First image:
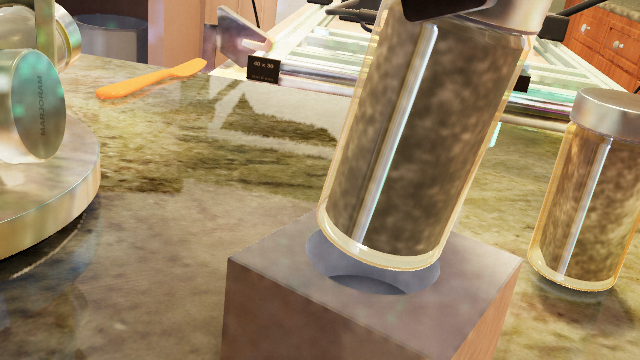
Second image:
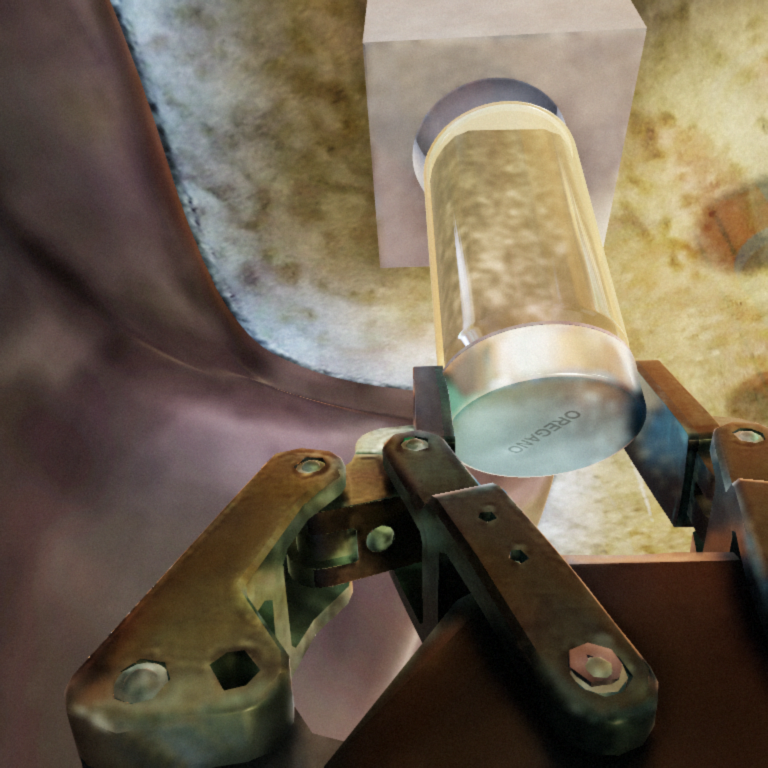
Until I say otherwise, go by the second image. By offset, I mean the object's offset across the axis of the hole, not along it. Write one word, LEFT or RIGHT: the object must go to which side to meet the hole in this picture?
LEFT

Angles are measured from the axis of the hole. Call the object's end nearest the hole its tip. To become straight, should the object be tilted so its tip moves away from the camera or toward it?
It should be tilted so its tip moves away from the camera.
